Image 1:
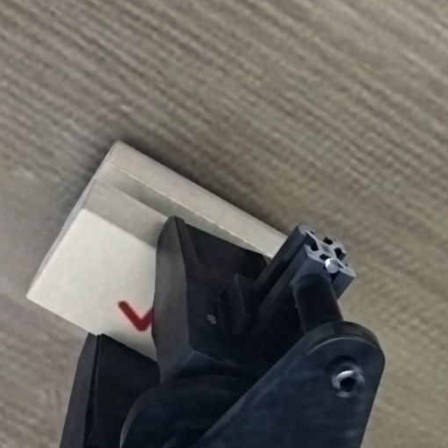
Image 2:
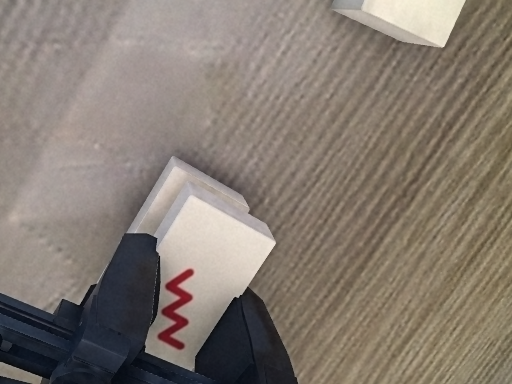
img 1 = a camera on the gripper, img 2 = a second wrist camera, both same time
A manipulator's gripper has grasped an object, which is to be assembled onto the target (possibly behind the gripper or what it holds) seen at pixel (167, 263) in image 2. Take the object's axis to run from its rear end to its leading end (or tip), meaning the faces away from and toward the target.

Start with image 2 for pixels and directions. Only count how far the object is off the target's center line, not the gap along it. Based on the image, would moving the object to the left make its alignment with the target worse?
No
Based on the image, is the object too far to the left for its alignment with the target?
No
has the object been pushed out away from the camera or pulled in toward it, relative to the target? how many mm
pushed out away from the camera, 1 mm
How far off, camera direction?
1 mm too far from the camera.
